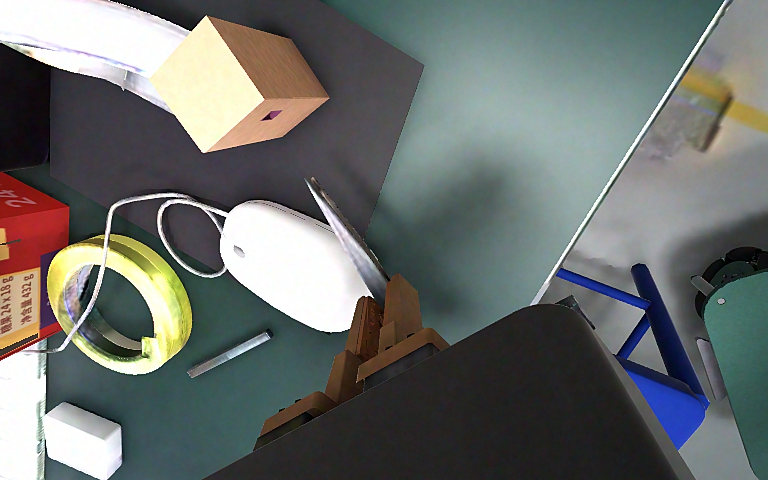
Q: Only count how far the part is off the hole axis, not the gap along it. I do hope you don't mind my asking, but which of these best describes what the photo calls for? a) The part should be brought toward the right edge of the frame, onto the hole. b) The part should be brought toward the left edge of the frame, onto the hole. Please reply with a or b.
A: a
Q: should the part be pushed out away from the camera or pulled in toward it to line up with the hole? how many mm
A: pushed out away from the camera, 2.8 mm
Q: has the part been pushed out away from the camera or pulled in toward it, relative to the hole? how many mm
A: pulled in toward the camera, 2.8 mm
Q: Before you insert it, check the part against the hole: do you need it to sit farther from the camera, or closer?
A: Farther
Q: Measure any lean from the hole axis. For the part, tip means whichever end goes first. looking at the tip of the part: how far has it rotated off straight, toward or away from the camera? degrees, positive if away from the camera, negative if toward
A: +12°
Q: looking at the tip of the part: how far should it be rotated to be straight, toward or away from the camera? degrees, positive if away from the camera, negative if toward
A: -12°
